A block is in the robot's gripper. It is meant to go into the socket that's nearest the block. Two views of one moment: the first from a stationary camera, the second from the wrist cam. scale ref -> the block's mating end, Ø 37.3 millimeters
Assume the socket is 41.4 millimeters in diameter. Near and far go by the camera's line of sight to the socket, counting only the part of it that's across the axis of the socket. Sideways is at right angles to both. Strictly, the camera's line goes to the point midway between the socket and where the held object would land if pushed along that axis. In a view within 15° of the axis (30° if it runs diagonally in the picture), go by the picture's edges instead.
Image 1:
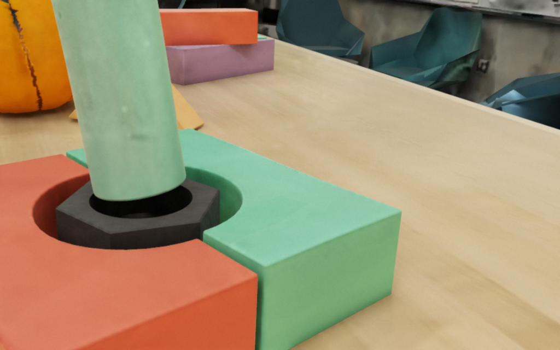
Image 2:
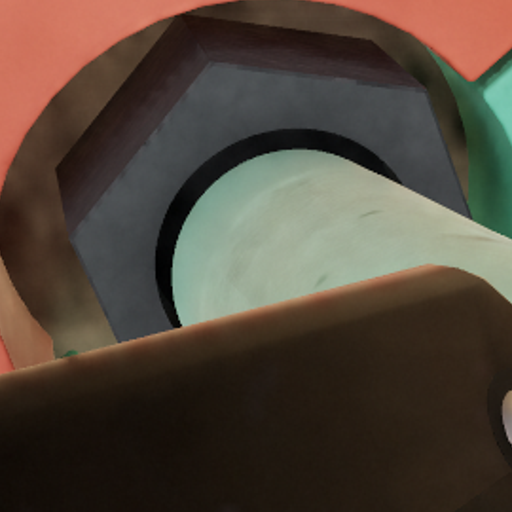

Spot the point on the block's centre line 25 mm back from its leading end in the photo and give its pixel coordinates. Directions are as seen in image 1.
(129, 126)

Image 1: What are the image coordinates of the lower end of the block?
(140, 185)

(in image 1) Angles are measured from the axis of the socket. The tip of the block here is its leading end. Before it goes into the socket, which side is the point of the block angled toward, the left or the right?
It's angled toward the right.

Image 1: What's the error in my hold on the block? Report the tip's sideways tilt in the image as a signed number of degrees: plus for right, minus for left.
8°

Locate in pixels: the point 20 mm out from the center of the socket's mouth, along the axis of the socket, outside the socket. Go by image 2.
(317, 304)

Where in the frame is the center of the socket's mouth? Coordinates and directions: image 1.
(141, 197)

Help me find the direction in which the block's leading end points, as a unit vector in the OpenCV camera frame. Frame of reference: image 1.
[0.11, 0.94, 0.31]

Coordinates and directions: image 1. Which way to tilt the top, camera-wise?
Toward the camera.

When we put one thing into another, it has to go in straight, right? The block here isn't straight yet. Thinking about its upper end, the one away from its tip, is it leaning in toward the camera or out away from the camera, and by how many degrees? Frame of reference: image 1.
Out away from the camera, 4 degrees.

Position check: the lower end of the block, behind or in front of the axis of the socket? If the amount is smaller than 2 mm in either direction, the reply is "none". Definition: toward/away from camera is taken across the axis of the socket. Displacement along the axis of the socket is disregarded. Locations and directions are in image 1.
none

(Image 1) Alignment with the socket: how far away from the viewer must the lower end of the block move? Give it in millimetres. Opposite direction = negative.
0.6

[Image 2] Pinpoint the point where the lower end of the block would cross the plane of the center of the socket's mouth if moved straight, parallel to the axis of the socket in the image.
(287, 258)

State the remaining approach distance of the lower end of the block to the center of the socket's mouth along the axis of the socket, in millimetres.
5.6 mm

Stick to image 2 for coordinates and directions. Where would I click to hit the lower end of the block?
(293, 270)

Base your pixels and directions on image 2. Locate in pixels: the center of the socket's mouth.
(290, 258)

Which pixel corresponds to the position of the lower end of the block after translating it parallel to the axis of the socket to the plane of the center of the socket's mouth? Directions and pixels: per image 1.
(141, 198)

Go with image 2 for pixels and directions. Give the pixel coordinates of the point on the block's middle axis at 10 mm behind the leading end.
(309, 283)

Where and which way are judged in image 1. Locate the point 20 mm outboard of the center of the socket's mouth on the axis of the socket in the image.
(139, 151)

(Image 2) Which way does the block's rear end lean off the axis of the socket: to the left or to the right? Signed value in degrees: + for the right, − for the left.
6
